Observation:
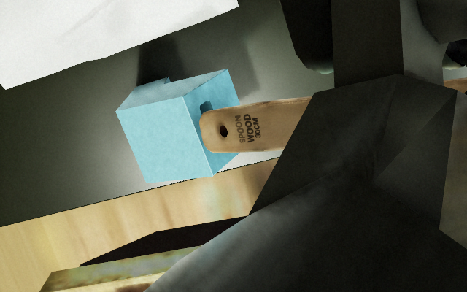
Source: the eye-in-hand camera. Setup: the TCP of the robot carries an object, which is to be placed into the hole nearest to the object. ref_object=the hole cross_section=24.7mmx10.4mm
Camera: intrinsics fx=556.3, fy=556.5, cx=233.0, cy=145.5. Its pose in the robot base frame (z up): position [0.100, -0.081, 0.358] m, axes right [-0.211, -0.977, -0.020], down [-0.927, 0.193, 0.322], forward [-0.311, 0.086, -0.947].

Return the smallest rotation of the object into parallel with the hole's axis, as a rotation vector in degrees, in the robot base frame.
[17, 0, -3]
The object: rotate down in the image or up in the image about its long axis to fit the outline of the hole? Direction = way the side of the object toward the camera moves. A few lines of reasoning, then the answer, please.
Across its leading end, its midline runs from (202,119) to (207,144)
Matched to the hole, that would run from (200,120) to (210,143)
So it's rolled about 14° up in the image
=> Down
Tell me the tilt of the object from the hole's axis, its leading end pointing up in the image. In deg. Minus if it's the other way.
2
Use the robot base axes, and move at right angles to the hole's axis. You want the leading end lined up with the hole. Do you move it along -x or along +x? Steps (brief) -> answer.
Move down in the image ≈ -3.5 mm, along [-0.96, 0.03, 0.28]
Move farther from the camera ≈ 9.3 mm, along [-0.25, -0.52, -0.81]
x: -3.5 × -0.96 + 9.3 × -0.25 = 1.0 mm
=> +x
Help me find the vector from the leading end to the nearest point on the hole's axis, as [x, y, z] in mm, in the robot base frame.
[1.1, -5.0, -8.5]
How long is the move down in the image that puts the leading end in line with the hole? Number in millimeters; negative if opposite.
-3.5
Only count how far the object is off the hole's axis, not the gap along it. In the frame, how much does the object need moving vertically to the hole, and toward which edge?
3.5 mm, toward the top edge
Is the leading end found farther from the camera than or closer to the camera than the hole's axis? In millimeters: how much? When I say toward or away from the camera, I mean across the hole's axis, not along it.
Closer, 9.3 mm
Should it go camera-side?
No.
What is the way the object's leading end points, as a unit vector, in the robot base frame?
[-0.16, 0.65, -0.74]
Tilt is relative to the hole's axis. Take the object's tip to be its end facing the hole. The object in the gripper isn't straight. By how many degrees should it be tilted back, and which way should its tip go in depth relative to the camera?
17°, tip toward the camera
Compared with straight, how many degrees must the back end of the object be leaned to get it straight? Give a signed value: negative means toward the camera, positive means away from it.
+17°
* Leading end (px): (205,131)
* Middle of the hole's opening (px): (212,124)
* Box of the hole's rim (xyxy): [198, 99, 225, 149]
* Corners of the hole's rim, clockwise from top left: (198,106), (209,99), (225,140), (214,149)
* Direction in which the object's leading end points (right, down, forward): [-0.59, 0.03, 0.81]
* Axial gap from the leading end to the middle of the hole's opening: 2.1 mm
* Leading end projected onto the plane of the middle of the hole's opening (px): (202,132)
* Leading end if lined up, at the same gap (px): (215,123)
